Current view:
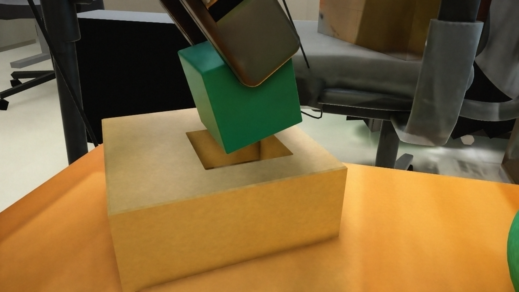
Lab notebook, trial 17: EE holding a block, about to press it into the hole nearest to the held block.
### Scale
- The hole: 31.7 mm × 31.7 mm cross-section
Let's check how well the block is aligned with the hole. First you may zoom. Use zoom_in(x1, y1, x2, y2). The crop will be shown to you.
zoom_in(70, 10, 340, 280)
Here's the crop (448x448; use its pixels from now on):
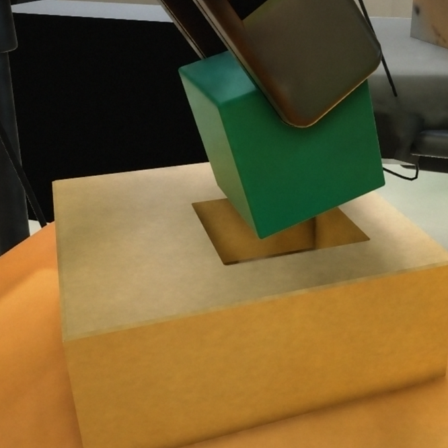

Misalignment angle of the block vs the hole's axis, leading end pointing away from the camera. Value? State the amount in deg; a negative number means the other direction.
7

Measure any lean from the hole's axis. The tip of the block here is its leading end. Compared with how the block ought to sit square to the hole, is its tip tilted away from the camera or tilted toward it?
Away from the camera

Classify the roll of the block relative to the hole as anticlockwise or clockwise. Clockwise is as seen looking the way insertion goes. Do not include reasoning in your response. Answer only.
anticlockwise

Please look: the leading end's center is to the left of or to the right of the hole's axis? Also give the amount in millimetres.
4.8 mm right

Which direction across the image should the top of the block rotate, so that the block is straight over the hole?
Right

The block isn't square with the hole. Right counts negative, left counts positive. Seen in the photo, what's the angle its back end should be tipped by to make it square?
-13°

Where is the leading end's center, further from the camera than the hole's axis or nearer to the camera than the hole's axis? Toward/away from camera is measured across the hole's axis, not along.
further

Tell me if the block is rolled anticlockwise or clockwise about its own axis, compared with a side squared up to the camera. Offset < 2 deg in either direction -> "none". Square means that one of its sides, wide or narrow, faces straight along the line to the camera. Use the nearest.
anticlockwise
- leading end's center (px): (297, 186)
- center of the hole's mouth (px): (276, 220)
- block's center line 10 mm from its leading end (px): (286, 146)
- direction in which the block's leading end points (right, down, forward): [0.21, 0.82, 0.54]
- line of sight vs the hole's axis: 64 deg
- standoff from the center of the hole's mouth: 7.2 mm
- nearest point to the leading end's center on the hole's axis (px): (275, 190)
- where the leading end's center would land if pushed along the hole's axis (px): (297, 215)
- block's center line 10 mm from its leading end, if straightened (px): (297, 143)
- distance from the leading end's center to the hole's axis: 5.4 mm
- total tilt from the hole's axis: 15 deg
